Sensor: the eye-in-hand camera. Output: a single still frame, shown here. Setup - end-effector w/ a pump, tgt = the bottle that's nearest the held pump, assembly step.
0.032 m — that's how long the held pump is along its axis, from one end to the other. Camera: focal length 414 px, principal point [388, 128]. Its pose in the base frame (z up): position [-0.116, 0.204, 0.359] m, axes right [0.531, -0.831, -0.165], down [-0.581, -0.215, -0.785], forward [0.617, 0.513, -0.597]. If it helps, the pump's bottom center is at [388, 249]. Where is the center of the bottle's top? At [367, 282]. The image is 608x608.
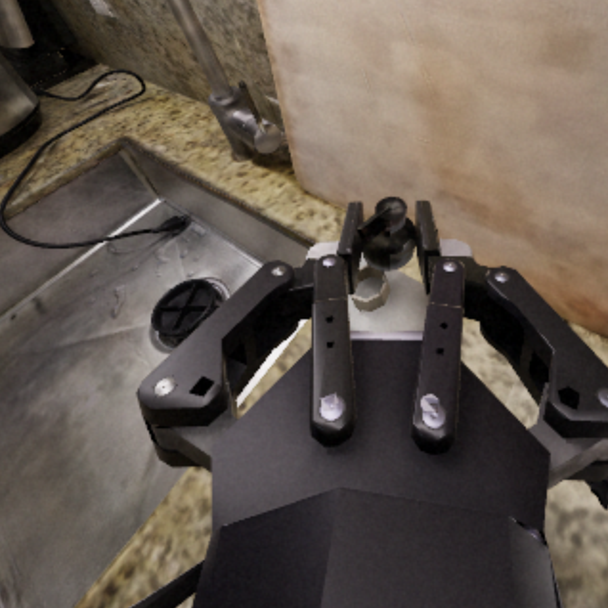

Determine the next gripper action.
Swing the pump's top 10.9° left and 3.6° away from the camera, pivoting on its bottom. Move the pump 14 mm left and 9 mm toward the camera. Then slide it straight on.
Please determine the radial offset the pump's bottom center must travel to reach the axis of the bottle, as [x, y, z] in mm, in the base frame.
[-16.6, 2.8, 0.0]
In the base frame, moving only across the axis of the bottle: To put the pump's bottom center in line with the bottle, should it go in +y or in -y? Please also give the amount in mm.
+y, 3 mm
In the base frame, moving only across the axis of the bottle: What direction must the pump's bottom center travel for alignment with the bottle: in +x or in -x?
-x
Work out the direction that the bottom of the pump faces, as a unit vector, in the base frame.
[-0.10, 0.17, -0.98]
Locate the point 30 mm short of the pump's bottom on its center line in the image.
[391, 208]
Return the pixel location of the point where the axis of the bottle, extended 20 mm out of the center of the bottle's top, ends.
[358, 256]
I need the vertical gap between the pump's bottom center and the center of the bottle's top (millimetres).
6 mm
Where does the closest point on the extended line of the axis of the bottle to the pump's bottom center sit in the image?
[364, 274]
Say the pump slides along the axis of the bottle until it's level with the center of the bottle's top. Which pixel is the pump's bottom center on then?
[390, 257]
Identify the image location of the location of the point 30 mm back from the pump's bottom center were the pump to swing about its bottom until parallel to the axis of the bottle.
[377, 208]
